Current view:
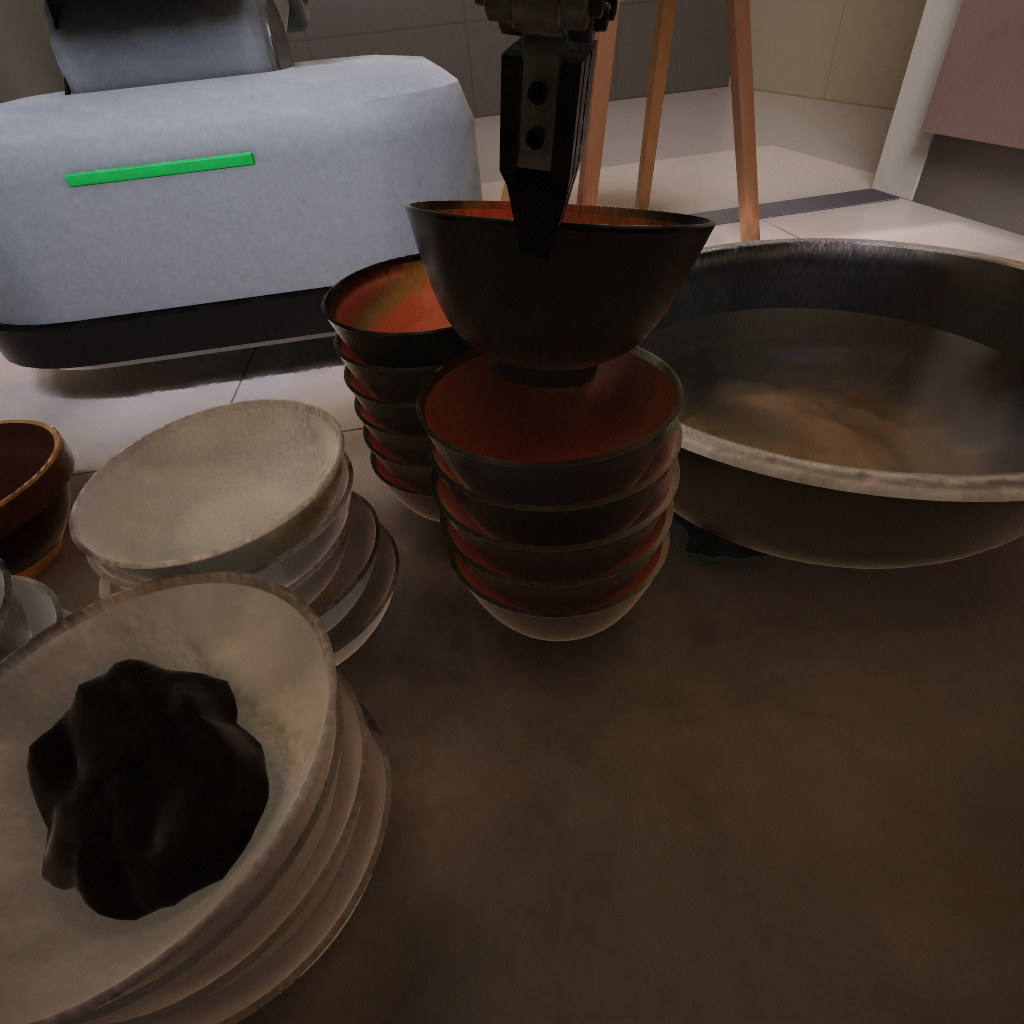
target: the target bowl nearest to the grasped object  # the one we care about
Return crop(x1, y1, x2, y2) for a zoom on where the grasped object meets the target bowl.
crop(360, 170, 780, 590)
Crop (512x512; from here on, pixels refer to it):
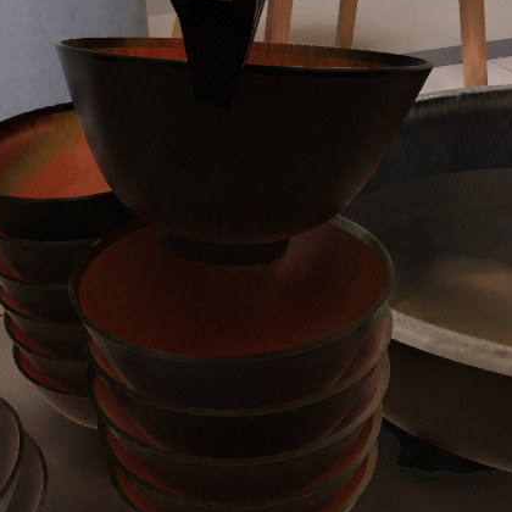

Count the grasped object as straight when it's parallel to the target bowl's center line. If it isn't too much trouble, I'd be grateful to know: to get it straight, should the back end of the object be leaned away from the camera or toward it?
Toward

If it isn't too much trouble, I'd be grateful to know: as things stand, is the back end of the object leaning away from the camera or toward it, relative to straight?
Away
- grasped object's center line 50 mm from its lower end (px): (235, 100)

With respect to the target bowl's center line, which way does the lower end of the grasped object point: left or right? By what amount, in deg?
left, 8.3°

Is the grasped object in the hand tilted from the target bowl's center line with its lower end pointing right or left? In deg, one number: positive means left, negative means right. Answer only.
8.3
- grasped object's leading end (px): (222, 242)
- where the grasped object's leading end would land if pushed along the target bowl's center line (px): (223, 260)

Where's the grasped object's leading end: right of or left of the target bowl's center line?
left

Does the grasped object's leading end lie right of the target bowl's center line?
no

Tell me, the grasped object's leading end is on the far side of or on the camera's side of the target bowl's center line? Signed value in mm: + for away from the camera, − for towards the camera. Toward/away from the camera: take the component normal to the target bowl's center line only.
5.3
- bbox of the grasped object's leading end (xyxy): [157, 222, 287, 266]
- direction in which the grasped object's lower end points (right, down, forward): [-0.06, 0.84, 0.54]
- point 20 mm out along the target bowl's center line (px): (225, 217)
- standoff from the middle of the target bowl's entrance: 7.5 mm
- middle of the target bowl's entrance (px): (228, 266)
